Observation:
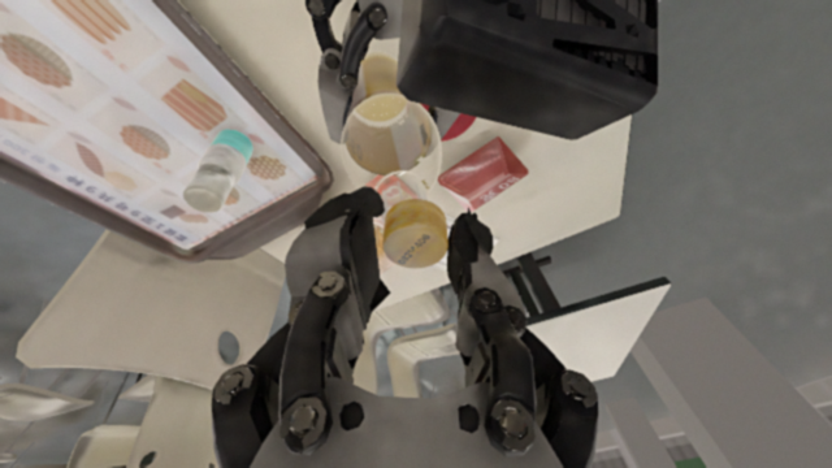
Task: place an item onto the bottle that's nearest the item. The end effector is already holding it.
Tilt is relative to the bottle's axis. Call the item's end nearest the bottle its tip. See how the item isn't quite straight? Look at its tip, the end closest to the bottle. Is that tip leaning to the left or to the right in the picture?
Right
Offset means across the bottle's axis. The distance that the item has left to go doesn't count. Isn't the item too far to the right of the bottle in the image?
Yes
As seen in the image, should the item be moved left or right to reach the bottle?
Left
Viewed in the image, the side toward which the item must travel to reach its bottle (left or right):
Left
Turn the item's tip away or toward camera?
toward
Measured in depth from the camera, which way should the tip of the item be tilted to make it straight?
Toward the camera
